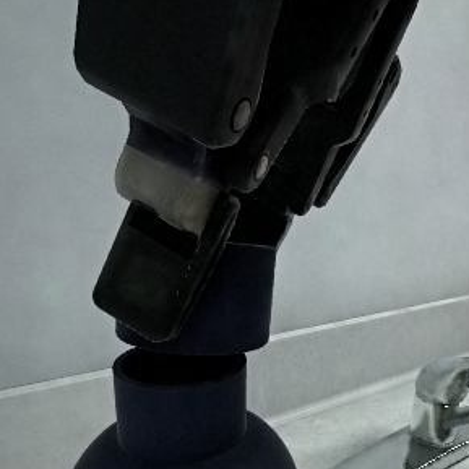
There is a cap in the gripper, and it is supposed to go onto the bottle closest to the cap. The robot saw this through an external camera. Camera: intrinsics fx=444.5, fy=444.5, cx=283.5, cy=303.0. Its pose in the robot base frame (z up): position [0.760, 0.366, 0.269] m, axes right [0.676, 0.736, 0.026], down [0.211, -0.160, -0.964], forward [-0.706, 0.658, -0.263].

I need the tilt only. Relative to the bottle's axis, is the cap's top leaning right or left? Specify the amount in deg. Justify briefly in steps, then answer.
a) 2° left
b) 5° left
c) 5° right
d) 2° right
Leading end at (194, 336)
10 mm back along its center line: (196, 302)
If it were straight, that would be at (193, 303)
The difference has a component of 3.2 px right
At about 3.62 px/mm, that's 3.2 / 3.62 = 0.9 mm
Its top leans asin(0.9 / 10) = 5° that way, so its leading end points left
Answer: c
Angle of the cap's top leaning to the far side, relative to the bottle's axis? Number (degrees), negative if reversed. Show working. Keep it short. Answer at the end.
If it were straight, the cap would be seen about 71° from end-on
It's seen about 77° from end-on
Its top leans 77 - 71 = 6° to the far side, so its leading end points to the near side
Answer: 6
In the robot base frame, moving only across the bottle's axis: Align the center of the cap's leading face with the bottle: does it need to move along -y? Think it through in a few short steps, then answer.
Move right ≈ -3.9 mm, along [0.50, 0.86, 0.00]
Move to the far side ≈ -2.7 mm, along [-0.86, 0.50, 0.00]
y: -3.9 × 0.86 + -2.7 × 0.5 = -4.7 mm
Answer: Yes
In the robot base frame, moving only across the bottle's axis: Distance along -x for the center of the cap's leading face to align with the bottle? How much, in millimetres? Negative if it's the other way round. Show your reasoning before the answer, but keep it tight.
Move right ≈ -3.9 mm, along [0.50, 0.86, 0.00]
Move to the far side ≈ -2.7 mm, along [-0.86, 0.50, 0.00]
x: -3.9 × 0.5 + -2.7 × -0.86 = 0.4 mm
Answer: -0.4
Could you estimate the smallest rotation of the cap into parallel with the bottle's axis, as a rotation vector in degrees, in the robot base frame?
[8, 3, 0]
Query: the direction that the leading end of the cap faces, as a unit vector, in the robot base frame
[0.05, -0.13, -0.99]
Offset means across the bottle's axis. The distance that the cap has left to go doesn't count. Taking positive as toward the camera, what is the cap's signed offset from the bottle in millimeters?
-2.7 mm
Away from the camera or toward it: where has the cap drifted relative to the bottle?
Away from it
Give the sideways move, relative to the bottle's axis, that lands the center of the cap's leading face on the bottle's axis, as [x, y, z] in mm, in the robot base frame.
[0.4, -4.7, 0.0]
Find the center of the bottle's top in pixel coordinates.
(181, 359)
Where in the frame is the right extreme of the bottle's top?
(246, 356)
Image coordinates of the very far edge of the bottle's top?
(181, 337)
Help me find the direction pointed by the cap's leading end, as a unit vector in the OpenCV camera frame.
[-0.09, 0.99, 0.13]
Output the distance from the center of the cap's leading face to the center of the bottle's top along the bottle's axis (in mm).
5.7
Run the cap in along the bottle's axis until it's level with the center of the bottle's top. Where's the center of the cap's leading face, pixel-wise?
(195, 355)
